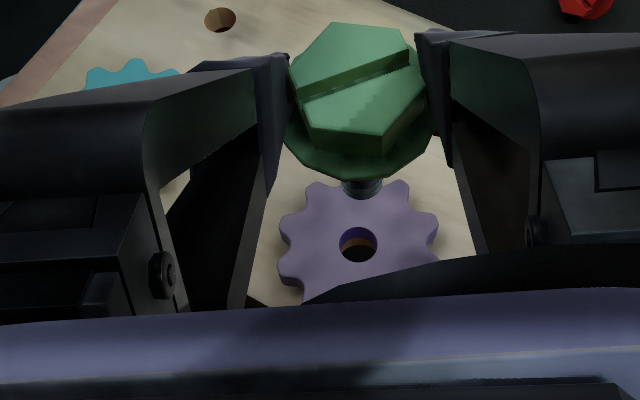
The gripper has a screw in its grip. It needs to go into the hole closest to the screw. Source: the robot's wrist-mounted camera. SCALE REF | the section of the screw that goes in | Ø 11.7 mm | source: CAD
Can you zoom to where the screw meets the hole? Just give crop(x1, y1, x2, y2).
crop(280, 30, 520, 270)
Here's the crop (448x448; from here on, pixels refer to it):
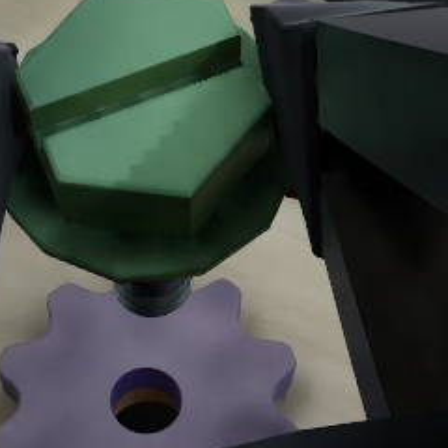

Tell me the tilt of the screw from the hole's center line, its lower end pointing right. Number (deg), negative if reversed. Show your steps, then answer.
Lower end at [149, 283]
50 mm back along its center line: [139, 122]
If it were straight, that would be at [147, 80]
The difference has a component of 9.0 px left
At about 8.96 px/mm, that's 9.0 / 8.96 = 1.0 mm
Its upper end leans asin(1.0 / 50) = 1° that way, so its lower end points right
=> 1

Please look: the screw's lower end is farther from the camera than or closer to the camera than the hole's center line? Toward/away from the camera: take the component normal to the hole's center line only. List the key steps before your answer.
Lower end at [149, 283], hole at [145, 400]
Gap along the axis ≈ 34.8 mm
Pushed straight in, it lands at [151, 377]
Its miss has a component of 22.6 px farther from the camera
Scale that way ≈ 5.46 px/mm
Offset = 22.6 / 5.46 = 4.1 mm
=> farther

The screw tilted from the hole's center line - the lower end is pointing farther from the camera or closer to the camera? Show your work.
Lower end at [149, 283]
50 mm back along its center line: [139, 122]
If it were straight, that would be at [147, 80]
The difference has a component of 40.2 px closer to the camera
At about 7.42 px/mm, that's 40.2 / 7.42 = 5.4 mm
Its upper end leans asin(5.4 / 50) = 6° that way, so its lower end points farther from the camera
=> farther
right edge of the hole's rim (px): [181, 399]
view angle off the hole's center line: 22 degrees
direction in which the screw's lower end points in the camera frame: [0.08, 0.33, 0.94]
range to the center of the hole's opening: 22.5 cm
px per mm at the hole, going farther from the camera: 5.5
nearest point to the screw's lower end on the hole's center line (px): [143, 309]
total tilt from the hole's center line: 6 degrees
